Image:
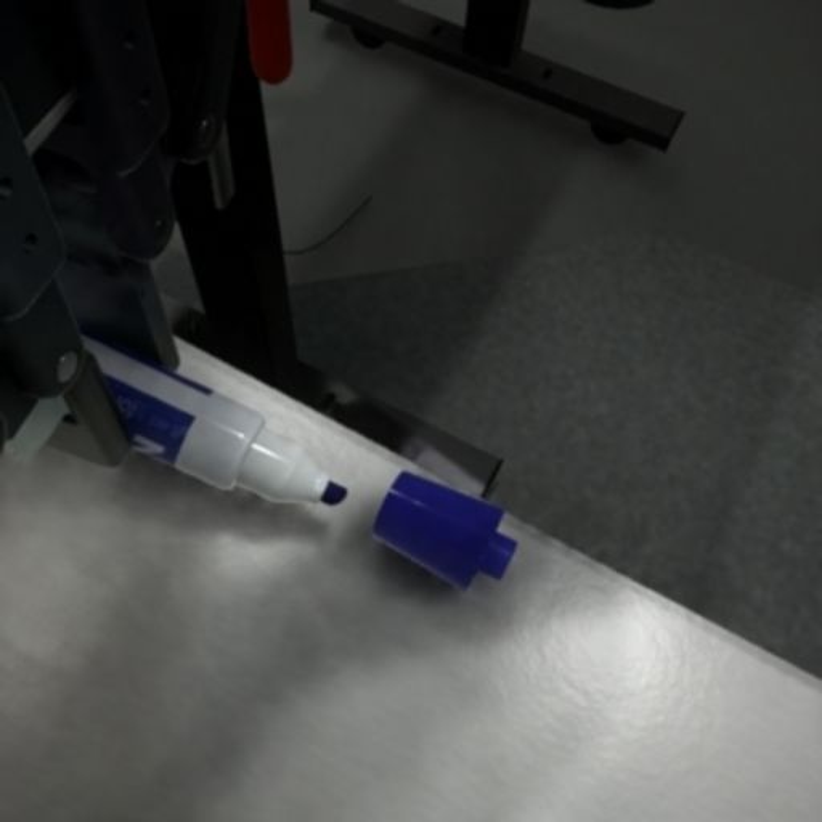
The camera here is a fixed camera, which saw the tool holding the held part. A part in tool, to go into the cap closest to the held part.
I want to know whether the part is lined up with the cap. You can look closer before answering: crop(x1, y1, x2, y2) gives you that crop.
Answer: crop(190, 350, 480, 640)
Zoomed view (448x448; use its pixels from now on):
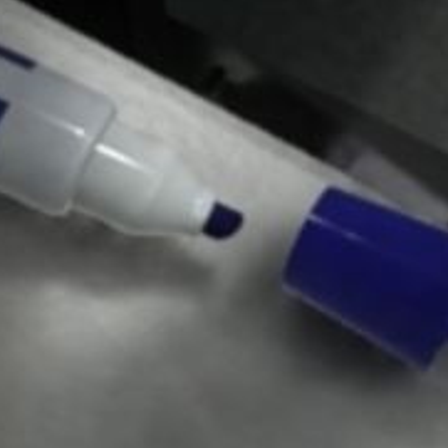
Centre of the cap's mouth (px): [306, 235]
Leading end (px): [240, 227]
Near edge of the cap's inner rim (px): [300, 232]
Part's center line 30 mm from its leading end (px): [36, 130]
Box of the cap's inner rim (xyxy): [284, 192, 328, 279]
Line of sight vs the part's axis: 85.5°
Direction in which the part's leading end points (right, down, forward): [0.89, 0.44, 0.10]
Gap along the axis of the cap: 7.8 mm
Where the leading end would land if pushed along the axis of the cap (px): [291, 252]
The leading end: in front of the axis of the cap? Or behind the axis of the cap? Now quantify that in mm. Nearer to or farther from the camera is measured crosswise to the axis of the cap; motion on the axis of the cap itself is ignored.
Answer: Hard to tell from this view: somewhere between 8.0 mm in front and 2.0 mm behind. A closer look or another angle would help.
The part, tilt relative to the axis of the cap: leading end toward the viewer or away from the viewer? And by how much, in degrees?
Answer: Away, 16.0°
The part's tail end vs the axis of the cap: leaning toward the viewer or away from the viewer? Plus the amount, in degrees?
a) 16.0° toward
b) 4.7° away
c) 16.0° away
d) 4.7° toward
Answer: a
